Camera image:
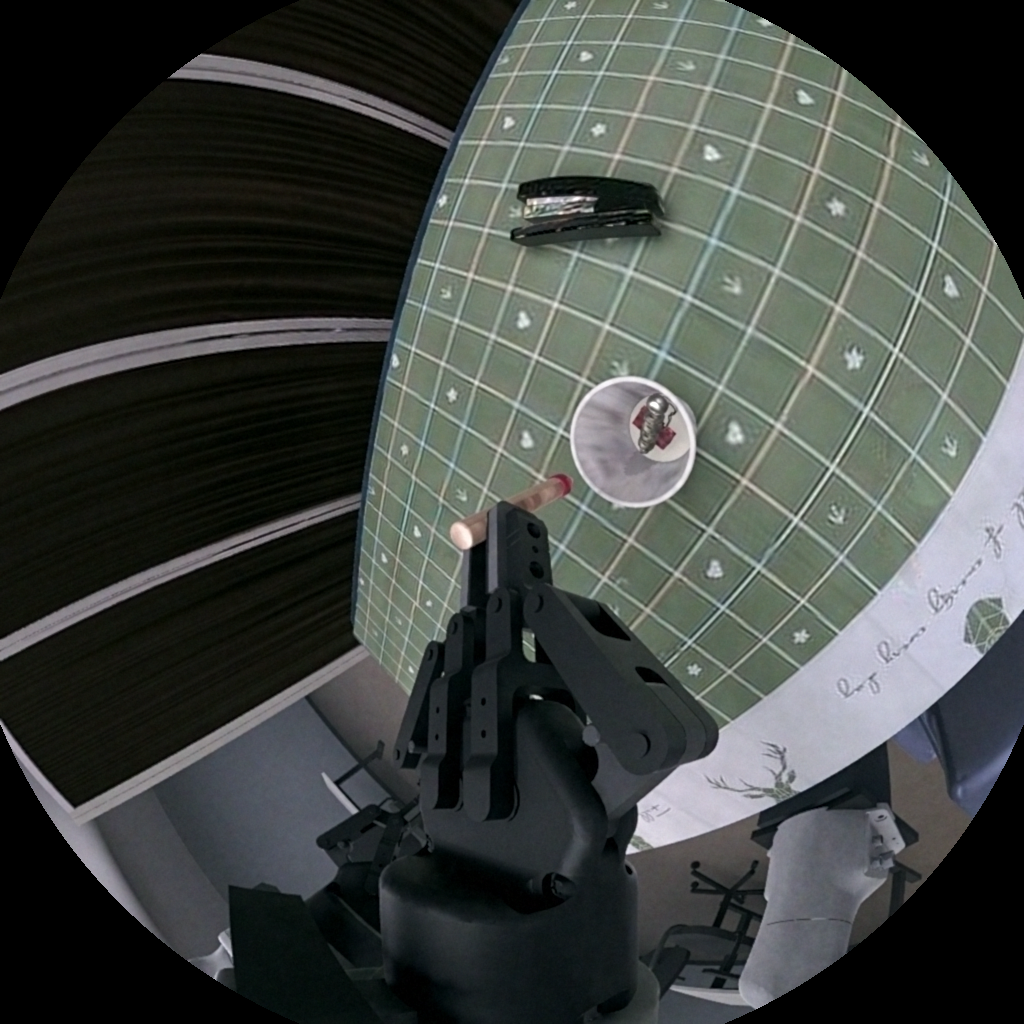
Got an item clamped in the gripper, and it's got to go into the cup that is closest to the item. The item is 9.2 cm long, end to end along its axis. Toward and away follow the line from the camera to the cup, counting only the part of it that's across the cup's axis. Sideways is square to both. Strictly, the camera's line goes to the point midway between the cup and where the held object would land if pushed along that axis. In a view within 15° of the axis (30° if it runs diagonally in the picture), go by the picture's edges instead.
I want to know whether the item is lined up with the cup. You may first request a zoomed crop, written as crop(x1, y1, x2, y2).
crop(450, 260, 730, 540)
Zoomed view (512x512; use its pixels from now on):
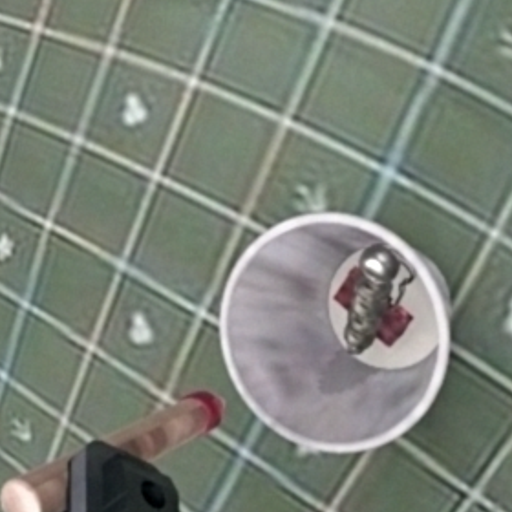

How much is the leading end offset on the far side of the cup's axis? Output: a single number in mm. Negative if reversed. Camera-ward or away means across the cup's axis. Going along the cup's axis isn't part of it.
+32.8

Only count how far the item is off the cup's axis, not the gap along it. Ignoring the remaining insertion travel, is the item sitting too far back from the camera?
Yes.

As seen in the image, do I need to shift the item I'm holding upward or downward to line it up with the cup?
upward
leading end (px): (223, 400)
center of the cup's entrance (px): (327, 335)
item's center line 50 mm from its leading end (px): (133, 446)
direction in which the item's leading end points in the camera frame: [0.57, -0.29, 0.77]
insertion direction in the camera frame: [0.57, -0.30, 0.76]
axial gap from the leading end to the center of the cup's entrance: 17.2 mm
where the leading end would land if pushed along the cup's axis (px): (247, 388)
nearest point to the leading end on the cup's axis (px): (308, 344)
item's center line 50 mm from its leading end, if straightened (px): (131, 448)
